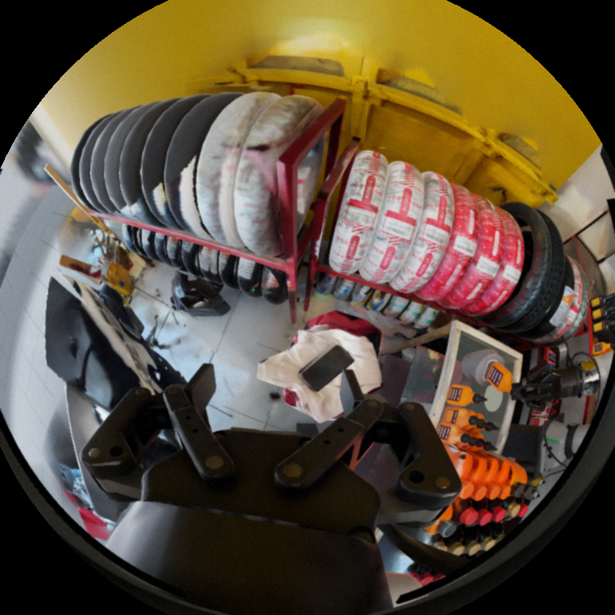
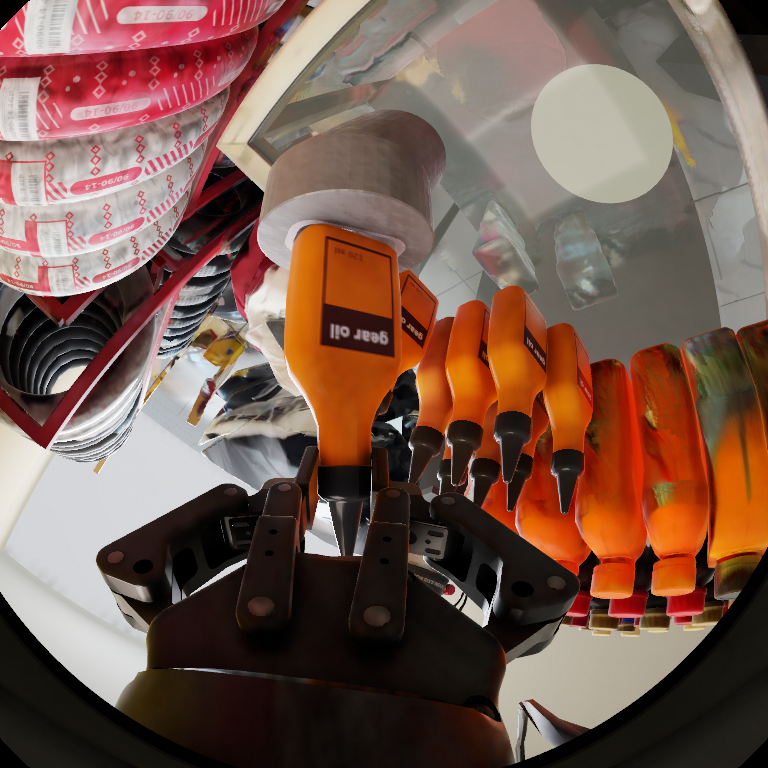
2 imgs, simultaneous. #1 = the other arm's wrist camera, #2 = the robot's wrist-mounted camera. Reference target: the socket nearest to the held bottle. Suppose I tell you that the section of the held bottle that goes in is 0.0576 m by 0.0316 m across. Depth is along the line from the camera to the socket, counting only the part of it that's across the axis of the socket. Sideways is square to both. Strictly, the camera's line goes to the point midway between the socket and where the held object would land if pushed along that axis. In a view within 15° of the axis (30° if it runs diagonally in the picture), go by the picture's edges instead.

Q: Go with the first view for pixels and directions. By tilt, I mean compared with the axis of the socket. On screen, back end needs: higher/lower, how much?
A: Lower, 3°

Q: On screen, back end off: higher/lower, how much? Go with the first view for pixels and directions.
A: Higher, 3°

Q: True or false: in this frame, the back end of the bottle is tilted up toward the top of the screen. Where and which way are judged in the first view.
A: True

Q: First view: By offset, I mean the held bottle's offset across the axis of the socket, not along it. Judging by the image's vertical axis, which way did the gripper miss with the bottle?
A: Up

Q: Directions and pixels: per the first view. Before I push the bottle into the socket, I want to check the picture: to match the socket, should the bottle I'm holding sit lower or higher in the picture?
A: lower

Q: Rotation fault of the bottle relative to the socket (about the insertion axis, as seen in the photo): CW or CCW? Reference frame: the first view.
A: CW

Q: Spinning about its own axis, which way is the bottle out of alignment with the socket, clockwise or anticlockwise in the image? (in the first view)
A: It's out clockwise.

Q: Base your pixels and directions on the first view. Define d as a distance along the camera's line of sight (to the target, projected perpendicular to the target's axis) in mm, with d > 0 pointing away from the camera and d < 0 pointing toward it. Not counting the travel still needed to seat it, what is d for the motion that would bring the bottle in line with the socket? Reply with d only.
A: -4.2

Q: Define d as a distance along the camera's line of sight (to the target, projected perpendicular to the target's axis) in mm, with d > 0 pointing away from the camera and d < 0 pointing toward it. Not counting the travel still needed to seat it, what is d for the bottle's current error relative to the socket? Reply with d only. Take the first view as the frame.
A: 4.2

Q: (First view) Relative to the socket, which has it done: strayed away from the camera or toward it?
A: away

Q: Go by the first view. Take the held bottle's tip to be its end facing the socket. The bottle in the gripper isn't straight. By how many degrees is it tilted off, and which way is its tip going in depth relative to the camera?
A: 3°, tip toward the camera
